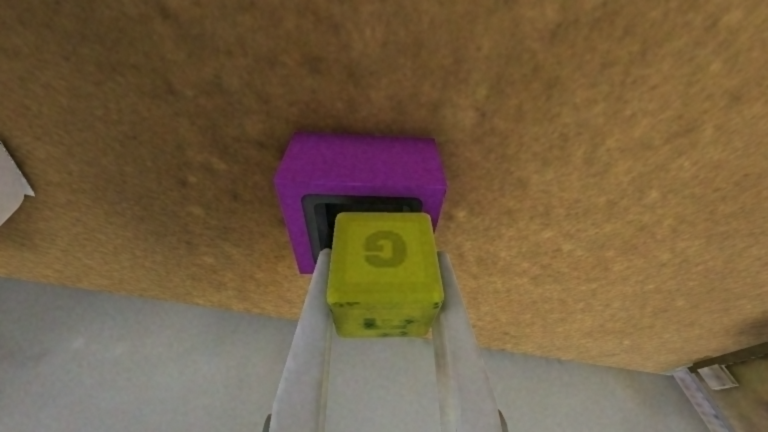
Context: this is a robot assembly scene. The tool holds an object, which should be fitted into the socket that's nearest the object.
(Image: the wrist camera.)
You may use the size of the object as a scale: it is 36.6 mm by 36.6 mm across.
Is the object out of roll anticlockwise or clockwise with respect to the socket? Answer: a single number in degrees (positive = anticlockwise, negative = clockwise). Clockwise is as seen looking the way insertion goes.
1.2
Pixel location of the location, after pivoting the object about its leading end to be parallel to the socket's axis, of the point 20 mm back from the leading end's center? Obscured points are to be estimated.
(382, 277)
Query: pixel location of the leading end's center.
(382, 237)
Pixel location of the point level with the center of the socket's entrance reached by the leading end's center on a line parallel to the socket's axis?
(382, 224)
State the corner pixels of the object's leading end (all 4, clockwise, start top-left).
(336, 209), (430, 210), (418, 259), (343, 259)
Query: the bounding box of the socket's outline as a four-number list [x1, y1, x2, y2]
[312, 202, 411, 263]
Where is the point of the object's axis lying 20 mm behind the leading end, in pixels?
(383, 279)
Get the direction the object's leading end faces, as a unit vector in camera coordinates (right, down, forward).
[-0.02, -0.76, 0.65]
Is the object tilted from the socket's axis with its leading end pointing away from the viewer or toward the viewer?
toward
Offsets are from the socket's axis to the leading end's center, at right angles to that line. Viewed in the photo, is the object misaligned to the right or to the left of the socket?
Right
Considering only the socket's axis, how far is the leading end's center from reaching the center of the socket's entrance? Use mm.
8 mm
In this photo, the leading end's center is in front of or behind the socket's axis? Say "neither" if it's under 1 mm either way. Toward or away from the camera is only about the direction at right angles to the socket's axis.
in front
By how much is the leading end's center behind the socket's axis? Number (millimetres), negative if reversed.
-9
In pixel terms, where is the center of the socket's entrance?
(362, 236)
